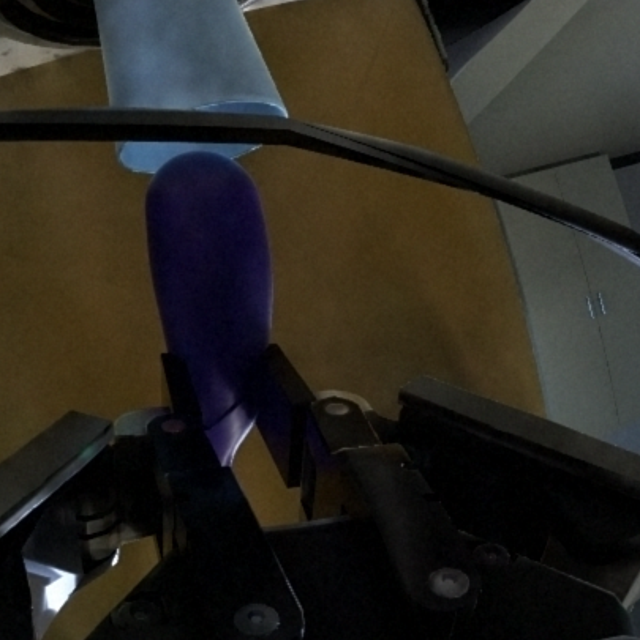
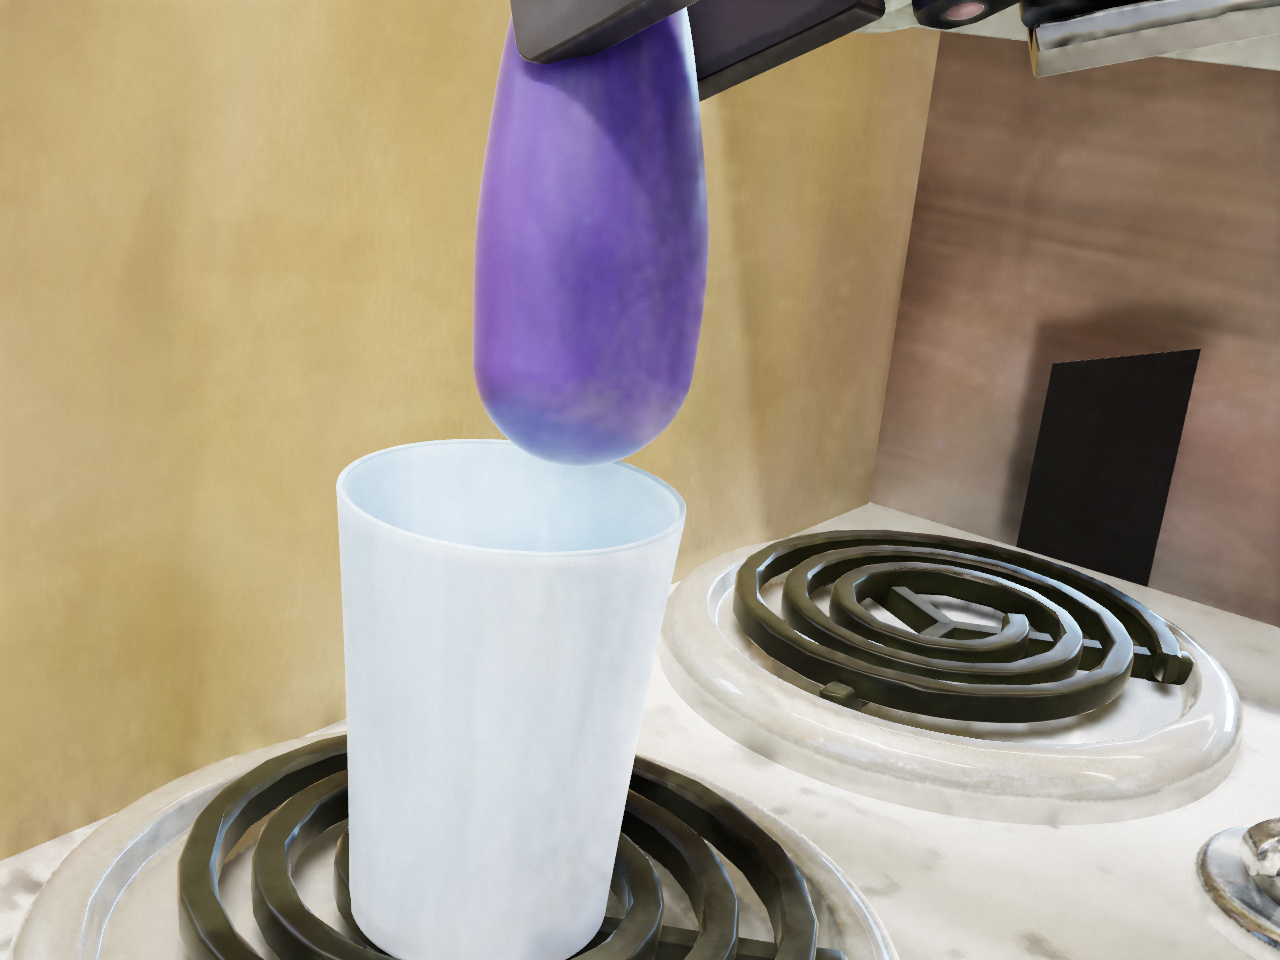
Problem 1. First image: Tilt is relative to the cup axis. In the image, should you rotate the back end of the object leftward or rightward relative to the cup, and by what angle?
Rightward, 7°
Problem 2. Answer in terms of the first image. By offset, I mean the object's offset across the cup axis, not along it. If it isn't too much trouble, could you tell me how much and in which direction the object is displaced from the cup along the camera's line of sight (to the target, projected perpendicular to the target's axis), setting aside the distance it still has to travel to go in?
8.0 mm toward the camera
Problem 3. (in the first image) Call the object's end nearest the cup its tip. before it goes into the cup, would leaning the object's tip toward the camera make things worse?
yes
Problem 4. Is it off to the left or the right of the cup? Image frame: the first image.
left
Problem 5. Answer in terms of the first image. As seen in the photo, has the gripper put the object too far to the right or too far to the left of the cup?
It has put it too far to the left.
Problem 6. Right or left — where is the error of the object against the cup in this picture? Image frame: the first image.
Left
